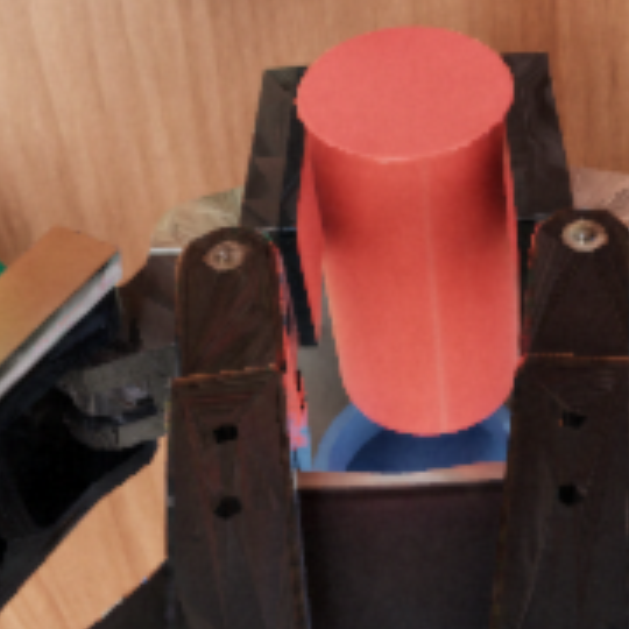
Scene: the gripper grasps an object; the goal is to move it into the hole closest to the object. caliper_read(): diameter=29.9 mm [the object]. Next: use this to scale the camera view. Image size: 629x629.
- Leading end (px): (429, 366)
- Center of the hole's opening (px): (420, 466)
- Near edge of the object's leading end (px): (452, 434)
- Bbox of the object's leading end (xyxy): [341, 301, 518, 437]
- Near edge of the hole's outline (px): (444, 548)
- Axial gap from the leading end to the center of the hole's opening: 2.5 mm
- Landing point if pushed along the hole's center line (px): (431, 373)
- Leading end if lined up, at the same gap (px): (418, 460)
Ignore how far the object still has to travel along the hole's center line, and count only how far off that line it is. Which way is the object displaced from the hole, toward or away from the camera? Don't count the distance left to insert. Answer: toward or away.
away
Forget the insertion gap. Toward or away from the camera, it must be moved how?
Toward the camera
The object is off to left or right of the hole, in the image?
Right
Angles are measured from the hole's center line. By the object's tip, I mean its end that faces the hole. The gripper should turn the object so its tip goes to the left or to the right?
So the tip goes to the right.
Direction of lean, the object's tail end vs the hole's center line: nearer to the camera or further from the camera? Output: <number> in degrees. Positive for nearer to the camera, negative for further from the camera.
-6
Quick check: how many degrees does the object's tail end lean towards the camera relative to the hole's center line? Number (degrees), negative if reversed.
-6
